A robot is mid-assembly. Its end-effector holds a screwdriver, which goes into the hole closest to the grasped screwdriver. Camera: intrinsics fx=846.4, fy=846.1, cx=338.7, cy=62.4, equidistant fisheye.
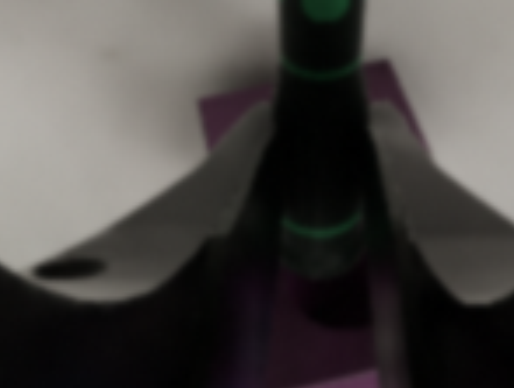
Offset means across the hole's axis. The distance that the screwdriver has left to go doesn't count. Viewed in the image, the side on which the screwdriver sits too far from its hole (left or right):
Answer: Left
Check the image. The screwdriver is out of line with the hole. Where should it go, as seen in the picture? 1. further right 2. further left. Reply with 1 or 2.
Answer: 1
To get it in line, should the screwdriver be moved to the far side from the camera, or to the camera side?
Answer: To the camera side, 2 mm.
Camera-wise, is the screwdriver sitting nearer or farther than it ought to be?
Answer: farther
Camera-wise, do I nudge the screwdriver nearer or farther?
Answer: nearer
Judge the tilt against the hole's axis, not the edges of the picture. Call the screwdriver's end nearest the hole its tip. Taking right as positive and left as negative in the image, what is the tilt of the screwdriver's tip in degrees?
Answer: -4°
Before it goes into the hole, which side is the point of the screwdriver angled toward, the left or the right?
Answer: It's angled toward the left.
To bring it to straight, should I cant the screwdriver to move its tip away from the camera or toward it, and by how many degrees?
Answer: Tip away from the camera, 4°
